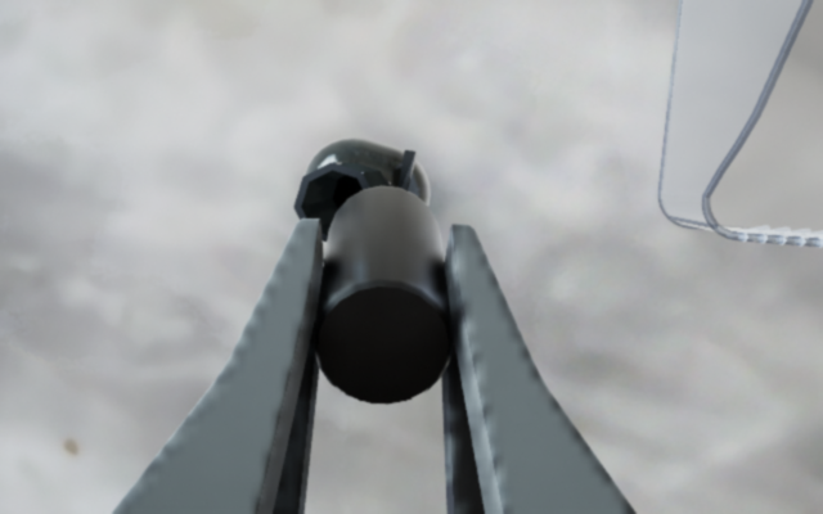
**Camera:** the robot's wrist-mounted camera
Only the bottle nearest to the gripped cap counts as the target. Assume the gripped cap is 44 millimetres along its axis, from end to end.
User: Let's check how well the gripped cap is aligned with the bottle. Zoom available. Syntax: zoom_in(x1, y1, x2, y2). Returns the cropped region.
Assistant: zoom_in(280, 60, 550, 330)
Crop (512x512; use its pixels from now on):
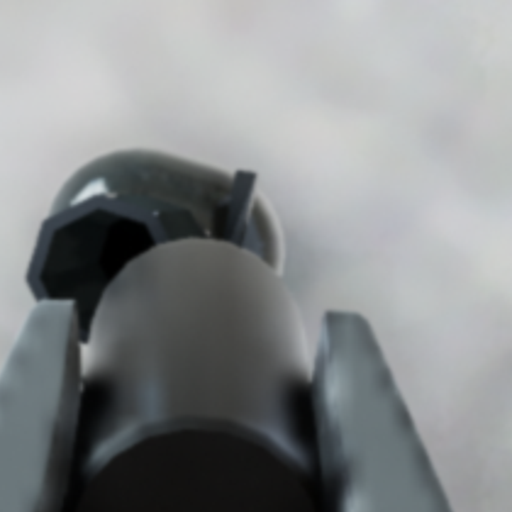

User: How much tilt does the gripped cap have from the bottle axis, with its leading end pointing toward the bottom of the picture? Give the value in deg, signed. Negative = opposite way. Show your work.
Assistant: Leading end at x=197, y=339
30 mm back along its center line: x=196, y=462
If it were straight, that would be at x=165, y=373
The difference has a component of 90.8 px toward the bottom of the picture
At about 12.77 px/mm, that's 90.8 / 12.77 = 7.1 mm
Its rear end leans asin(7.1 / 30) = 14° that way, so its leading end points toward the top of the picture
So: -14

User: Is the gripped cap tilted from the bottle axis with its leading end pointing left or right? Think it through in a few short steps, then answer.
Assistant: Leading end at x=197, y=339
30 mm back along its center line: x=196, y=462
If it were straight, that would be at x=165, y=373
The difference has a component of 29.8 px right
At about 12.85 px/mm, that's 29.8 / 12.85 = 2.3 mm
Its rear end leans asin(2.3 / 30) = 4° that way, so its leading end points left
So: Left

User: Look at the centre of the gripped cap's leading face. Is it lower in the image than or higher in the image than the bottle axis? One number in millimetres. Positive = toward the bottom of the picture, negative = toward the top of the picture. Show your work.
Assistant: Leading end at x=197, y=339, bottle at x=103, y=273
Gap along the axis ≈ 5.1 mm
Pushed straight on, it lands at x=202, y=334
Its miss has a component of 61.0 px toward the bottom of the picture
Scale that way ≈ 9.9 px/mm
Offset = 61.0 / 9.9 = 6.2 mm
So: 6.2

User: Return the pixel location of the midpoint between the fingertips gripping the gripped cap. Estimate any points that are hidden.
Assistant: x=198, y=345

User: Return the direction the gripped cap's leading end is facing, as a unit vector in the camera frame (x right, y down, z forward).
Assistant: [-0.03, -0.34, 0.94]

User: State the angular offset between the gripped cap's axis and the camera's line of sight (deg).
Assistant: 19
